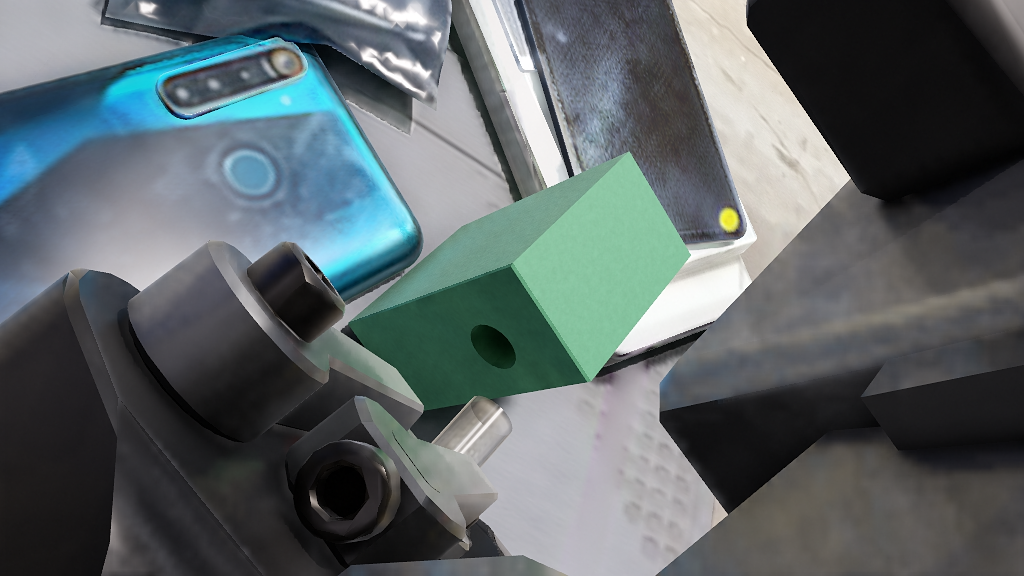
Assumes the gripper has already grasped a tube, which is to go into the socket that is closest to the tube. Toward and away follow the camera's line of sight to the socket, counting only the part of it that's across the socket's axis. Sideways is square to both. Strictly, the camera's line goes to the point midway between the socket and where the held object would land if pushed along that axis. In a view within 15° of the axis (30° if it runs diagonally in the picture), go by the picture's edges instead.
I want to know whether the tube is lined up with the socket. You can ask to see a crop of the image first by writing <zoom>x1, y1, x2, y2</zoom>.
<zoom>420, 280, 630, 490</zoom>
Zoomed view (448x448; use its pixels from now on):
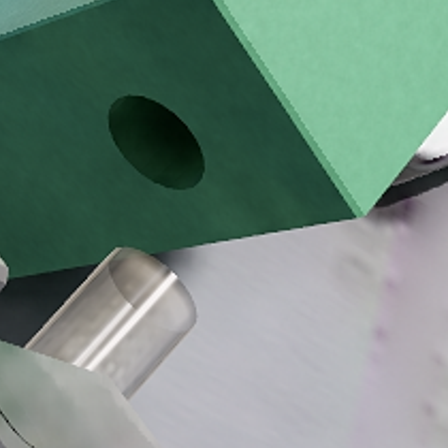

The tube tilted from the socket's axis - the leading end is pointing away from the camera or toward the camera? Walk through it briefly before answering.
If it were straight, the tube would be seen about 59° from end-on
It's seen about 62° from end-on
Its rear end leans 62 - 59 = 3° away from the camera, so its leading end points toward the camera
Answer: toward

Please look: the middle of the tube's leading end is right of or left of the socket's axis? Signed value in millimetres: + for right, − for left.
9.6
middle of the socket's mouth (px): (155, 143)
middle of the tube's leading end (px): (152, 289)
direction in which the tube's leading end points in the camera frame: [0.58, -0.57, 0.58]
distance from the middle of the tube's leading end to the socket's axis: 9.6 mm
